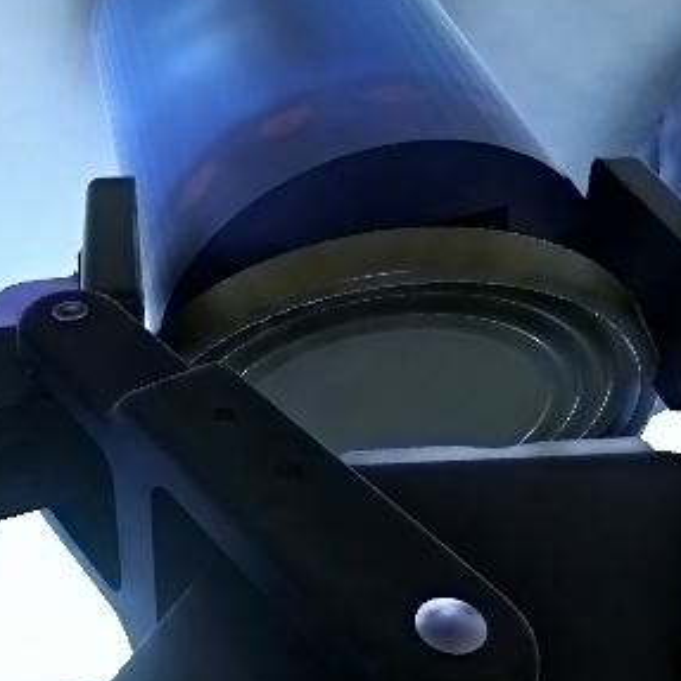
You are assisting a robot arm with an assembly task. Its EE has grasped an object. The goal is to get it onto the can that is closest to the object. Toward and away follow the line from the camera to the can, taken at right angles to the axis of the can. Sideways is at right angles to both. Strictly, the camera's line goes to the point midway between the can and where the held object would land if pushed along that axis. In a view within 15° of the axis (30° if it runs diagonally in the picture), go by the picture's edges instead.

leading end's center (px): (381, 396)
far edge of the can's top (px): (436, 458)
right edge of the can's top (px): (606, 243)
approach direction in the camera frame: [-0.18, -0.61, 0.77]
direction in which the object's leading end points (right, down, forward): [-0.07, -0.73, 0.68]
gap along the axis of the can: 14.8 mm
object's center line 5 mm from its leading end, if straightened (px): (392, 422)
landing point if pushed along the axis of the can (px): (353, 324)
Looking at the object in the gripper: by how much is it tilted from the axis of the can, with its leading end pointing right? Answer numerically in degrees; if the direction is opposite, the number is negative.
9
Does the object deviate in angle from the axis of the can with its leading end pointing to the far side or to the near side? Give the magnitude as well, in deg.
6° to the near side
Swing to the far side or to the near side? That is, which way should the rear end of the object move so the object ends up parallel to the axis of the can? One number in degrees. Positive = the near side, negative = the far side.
6
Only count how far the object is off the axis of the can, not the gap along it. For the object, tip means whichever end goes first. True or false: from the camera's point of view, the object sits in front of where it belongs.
True
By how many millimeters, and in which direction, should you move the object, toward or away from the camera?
4.5 mm away from the camera
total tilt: 11°
